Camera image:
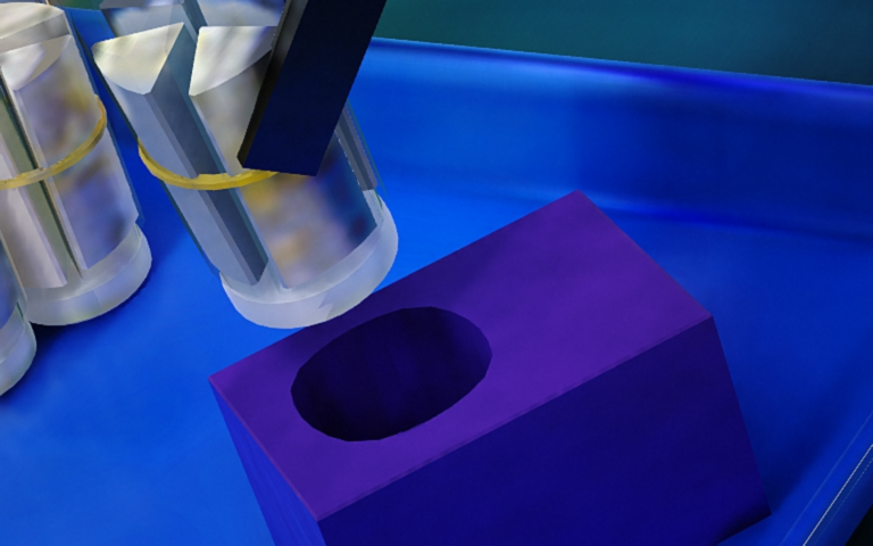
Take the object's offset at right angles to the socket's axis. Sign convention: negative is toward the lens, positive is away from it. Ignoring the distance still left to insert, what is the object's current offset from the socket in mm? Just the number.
17

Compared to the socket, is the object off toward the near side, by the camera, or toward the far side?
Toward the far side, 17 mm.

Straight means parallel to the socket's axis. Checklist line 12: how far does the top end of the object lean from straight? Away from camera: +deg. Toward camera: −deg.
-7°

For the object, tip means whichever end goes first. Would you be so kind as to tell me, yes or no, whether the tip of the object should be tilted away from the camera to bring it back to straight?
No

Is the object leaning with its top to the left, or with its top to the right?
Top to the left

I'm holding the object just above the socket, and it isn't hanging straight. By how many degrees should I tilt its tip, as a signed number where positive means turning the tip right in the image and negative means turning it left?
-4°

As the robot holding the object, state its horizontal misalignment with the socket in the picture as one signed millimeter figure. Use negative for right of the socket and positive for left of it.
+7 mm
